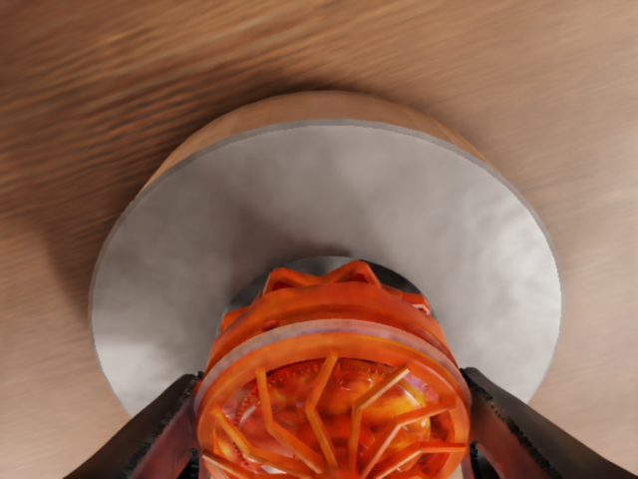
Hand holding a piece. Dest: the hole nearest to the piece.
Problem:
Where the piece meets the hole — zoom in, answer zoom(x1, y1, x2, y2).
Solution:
zoom(180, 109, 550, 479)
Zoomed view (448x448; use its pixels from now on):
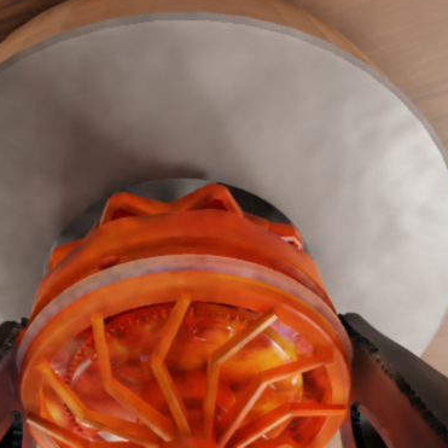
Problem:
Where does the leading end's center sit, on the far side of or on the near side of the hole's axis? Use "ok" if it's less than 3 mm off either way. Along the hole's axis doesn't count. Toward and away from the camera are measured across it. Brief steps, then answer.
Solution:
Leading end at (180, 292), hole at (179, 295)
Gap along the axis ≈ 3.4 mm
Pushed straight in, it lands at (179, 279)
Its miss has a component of 15.1 px to the near side
Scale that way ≈ 3.96 px/mm
Offset = 15.1 / 3.96 = 3.8 mm
Answer: Near side
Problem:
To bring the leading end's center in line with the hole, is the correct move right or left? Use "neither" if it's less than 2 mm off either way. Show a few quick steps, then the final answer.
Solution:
Leading end at (180, 292), hole at (179, 295)
Gap along the axis ≈ 3.4 mm
Pushed straight in, it lands at (179, 279)
Its miss has a component of 1.2 px right
Scale that way ≈ 5.17 px/mm
Offset = 1.2 / 5.17 = 0.2 mm
Answer: neither
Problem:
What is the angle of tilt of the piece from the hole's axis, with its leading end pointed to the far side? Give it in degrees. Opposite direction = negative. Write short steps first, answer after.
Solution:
Leading end at (180, 292)
20 mm back along its center line: (184, 382)
If it were straight, that would be at (185, 380)
The difference has a component of 2.0 px to the far side
At about 4.4 px/mm, that's 2.0 / 4.4 = 0.5 mm
Its rear end leans asin(0.5 / 20) = 1° that way, so its leading end points to the near side
Answer: -1
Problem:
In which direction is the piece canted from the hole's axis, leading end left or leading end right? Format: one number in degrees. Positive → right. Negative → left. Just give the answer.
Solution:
0
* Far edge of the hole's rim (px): (184, 387)
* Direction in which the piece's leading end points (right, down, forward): [-0.01, -0.50, 0.87]
